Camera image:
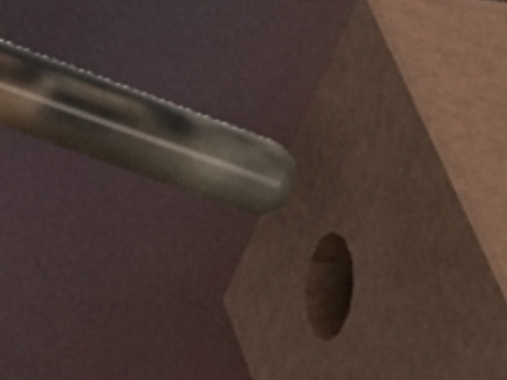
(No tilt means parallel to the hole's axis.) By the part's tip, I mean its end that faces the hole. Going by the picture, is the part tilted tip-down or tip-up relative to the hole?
tip-down
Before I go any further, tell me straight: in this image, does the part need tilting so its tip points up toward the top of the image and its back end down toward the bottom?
Yes
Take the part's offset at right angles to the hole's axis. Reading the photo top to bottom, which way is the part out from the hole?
Toward the top
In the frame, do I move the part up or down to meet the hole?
down
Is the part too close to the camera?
Yes.
